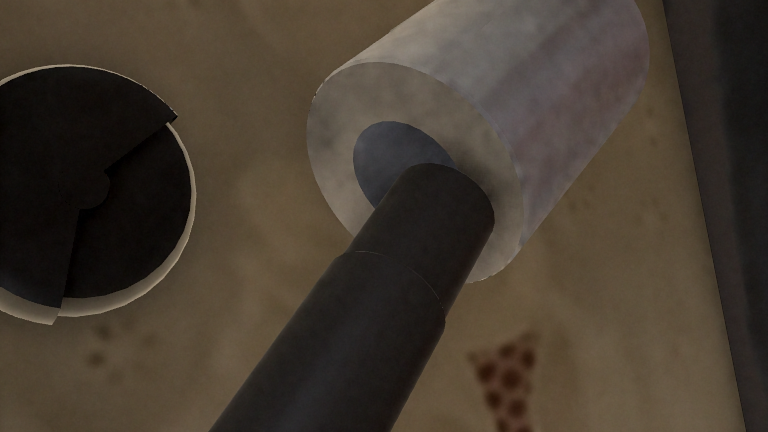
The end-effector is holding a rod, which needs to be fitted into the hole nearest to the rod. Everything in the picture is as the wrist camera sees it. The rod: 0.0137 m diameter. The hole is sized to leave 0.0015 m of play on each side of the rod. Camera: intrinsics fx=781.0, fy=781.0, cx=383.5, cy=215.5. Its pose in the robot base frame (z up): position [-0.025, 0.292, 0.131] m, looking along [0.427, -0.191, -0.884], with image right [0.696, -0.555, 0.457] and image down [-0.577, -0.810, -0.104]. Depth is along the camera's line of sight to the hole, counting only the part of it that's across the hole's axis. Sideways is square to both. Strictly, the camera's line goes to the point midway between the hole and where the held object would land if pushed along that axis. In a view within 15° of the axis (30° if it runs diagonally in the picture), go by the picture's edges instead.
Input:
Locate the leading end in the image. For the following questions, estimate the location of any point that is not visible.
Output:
(445, 204)
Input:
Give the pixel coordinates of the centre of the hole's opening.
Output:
(407, 180)
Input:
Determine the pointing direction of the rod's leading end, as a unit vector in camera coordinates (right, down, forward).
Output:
[0.43, -0.62, 0.66]
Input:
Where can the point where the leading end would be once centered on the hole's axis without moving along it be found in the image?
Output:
(393, 193)
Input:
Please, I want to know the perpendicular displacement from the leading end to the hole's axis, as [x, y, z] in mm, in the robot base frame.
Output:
[-1.7, 3.7, -6.2]
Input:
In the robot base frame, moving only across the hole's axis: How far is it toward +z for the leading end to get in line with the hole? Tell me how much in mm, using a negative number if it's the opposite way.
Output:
-6.2
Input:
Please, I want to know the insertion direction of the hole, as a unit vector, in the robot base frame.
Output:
[0.96, 0.00, -0.26]
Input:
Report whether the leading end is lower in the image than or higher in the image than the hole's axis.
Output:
Lower
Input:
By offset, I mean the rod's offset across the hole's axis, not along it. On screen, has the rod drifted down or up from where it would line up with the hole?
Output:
Down
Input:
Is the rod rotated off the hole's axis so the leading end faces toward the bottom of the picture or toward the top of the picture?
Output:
Up
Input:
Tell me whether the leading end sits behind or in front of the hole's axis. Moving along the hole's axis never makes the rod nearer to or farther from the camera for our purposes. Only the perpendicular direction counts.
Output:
In front
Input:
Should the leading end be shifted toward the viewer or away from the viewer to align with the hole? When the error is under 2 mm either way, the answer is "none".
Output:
Away
